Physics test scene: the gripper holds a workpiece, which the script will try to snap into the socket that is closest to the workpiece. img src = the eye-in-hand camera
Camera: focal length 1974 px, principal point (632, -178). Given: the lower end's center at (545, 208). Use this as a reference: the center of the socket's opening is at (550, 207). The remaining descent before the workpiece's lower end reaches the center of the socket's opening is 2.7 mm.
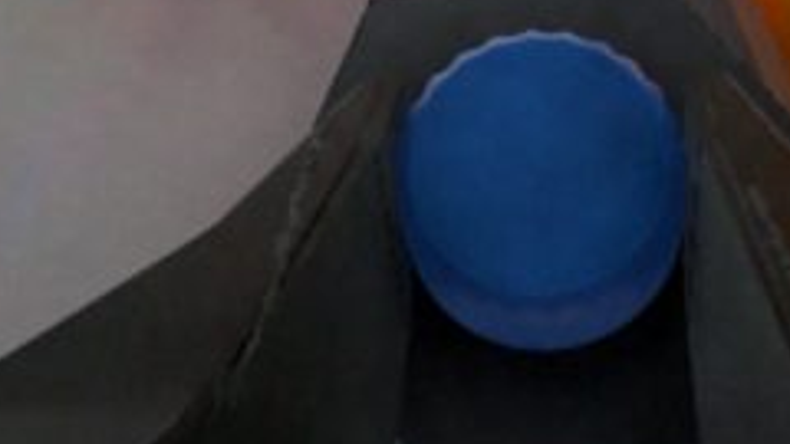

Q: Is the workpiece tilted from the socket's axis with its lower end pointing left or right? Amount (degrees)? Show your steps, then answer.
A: Lower end at (545, 208)
10 mm back along its center line: (540, 173)
If it were straight, that would be at (548, 170)
The difference has a component of 7.7 px left
At about 13.86 px/mm, that's 7.7 / 13.86 = 0.6 mm
Its top leans asin(0.6 / 10) = 3° that way, so its lower end points right
Final answer: 3° right
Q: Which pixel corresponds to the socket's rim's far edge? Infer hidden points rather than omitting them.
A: (563, 72)
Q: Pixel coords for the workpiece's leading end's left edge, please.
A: (406, 197)
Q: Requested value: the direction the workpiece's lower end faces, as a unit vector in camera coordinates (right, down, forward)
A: [-0.01, 0.43, 0.90]
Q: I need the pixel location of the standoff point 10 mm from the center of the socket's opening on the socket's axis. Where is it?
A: (554, 170)
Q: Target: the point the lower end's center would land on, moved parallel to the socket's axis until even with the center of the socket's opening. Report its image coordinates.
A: (544, 217)
